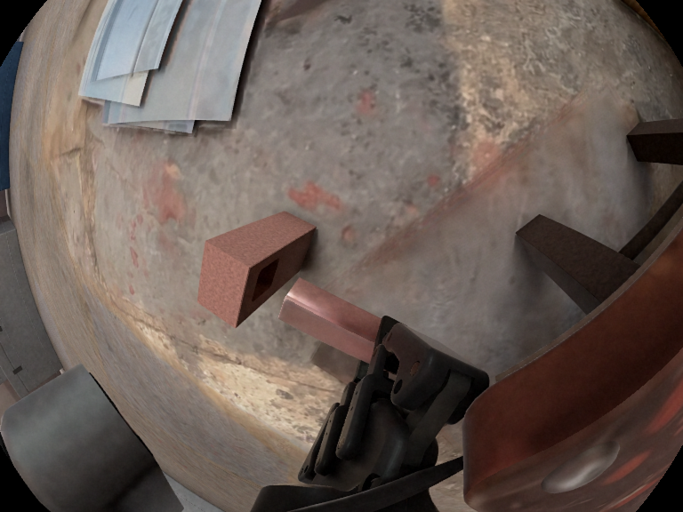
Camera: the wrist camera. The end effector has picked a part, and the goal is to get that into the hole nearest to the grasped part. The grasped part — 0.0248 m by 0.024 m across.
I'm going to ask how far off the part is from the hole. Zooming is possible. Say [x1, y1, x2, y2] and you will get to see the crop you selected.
[180, 210, 360, 390]
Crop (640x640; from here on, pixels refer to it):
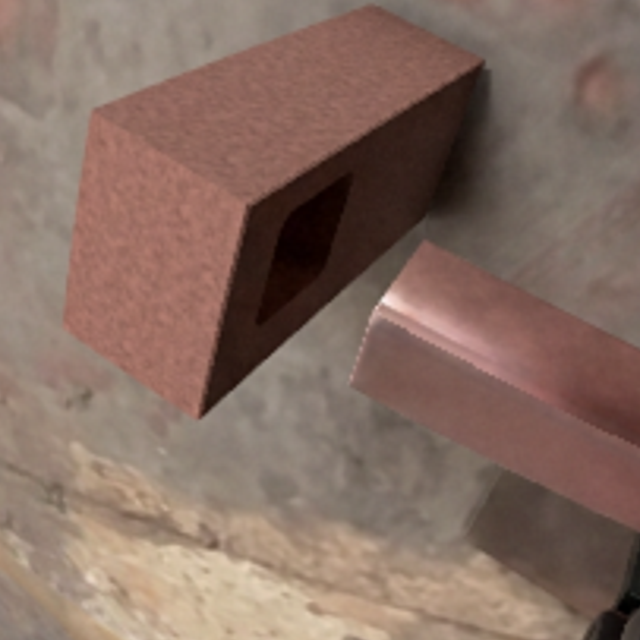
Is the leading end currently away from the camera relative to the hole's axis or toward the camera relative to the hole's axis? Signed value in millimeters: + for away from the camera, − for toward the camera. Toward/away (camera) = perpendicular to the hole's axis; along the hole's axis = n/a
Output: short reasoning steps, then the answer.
Leading end at (386, 312), hole at (305, 247)
Gap along the axis ≈ 19.2 mm
Pushed straight in, it lands at (303, 265)
Its miss has a component of 6.8 px away from the camera
Scale that way ≈ 1.58 px/mm
Offset = 6.8 / 1.58 = 4.3 mm
=> +4.3
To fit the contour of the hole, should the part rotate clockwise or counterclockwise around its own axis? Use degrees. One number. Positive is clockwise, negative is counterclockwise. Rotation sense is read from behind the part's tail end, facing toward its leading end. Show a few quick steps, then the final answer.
Across its leading end, its midline runs from (358, 354) to (412, 274)
Matched to the hole, that would run from (361, 345) to (409, 283)
So it's rolled about 11° counterclockwise
=> +11
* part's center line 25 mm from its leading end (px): (503, 373)
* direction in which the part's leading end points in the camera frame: [-0.89, -0.45, 0.03]
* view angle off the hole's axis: 72°
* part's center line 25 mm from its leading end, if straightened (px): (501, 375)
